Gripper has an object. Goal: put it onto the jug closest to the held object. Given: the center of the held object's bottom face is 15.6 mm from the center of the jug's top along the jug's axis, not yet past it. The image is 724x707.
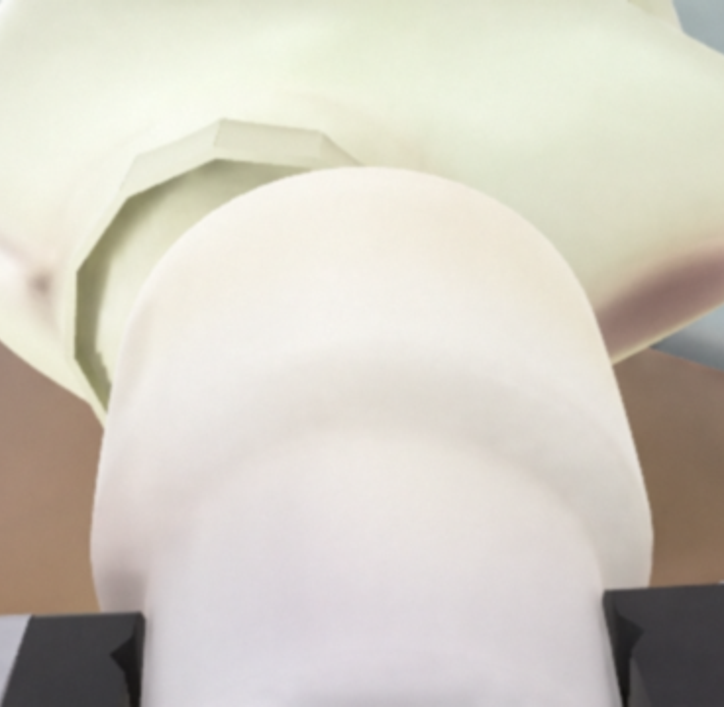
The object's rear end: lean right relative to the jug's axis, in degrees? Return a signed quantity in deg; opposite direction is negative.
1

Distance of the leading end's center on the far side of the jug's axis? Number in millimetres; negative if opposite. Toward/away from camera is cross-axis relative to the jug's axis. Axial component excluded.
-1.2

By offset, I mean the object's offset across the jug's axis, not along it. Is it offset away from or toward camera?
Toward

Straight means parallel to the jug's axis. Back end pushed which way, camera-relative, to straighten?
Toward the camera.

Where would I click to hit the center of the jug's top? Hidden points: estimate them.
(249, 333)

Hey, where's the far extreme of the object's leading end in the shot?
(341, 564)

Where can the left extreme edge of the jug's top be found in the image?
(59, 323)

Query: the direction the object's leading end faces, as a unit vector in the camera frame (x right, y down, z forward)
[0.04, -0.52, 0.85]

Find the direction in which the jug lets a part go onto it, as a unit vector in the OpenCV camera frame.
[0.06, -0.43, 0.90]

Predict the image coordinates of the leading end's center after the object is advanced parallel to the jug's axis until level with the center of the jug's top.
(354, 330)
